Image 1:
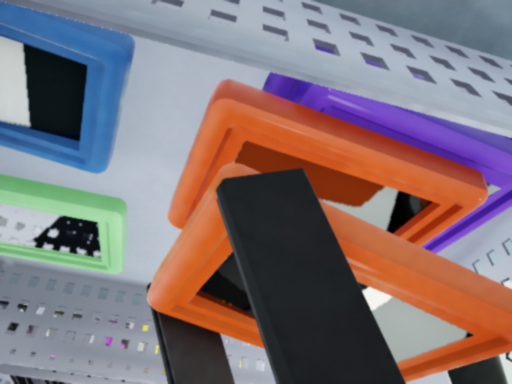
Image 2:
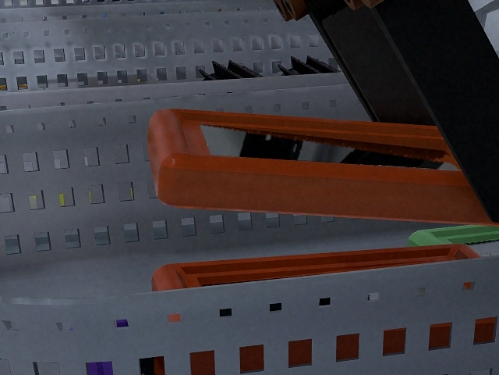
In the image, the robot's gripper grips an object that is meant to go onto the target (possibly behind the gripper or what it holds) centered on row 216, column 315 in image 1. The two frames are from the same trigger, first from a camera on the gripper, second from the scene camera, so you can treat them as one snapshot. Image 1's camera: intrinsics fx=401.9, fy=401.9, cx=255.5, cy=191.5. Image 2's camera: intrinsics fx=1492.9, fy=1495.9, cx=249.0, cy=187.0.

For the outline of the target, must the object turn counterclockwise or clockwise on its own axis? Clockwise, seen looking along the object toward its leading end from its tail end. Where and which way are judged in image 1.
counterclockwise
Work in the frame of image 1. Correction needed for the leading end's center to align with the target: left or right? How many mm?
3 mm left
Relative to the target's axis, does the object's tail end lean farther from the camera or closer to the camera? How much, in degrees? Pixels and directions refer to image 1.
4° closer
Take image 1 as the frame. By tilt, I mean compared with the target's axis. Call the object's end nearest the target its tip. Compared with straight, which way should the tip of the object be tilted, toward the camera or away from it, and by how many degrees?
Toward the camera, 4°
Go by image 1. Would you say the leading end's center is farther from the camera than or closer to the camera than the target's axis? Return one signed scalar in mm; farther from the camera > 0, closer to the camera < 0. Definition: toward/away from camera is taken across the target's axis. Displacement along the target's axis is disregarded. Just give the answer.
-1
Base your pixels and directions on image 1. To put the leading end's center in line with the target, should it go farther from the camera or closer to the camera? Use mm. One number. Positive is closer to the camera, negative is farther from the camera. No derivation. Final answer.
-1
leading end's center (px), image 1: (326,285)
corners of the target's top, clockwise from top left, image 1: (218,105), (491,201), (373,282), (167,228)
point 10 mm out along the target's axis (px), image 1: (316,237)
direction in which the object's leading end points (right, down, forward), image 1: [0.16, -0.73, 0.66]
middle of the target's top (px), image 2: (339,282)
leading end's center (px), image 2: (332,187)
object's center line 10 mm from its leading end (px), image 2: (335,153)
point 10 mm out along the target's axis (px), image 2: (339,250)
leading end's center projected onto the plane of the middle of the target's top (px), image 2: (333,285)
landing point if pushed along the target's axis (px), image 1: (323,214)
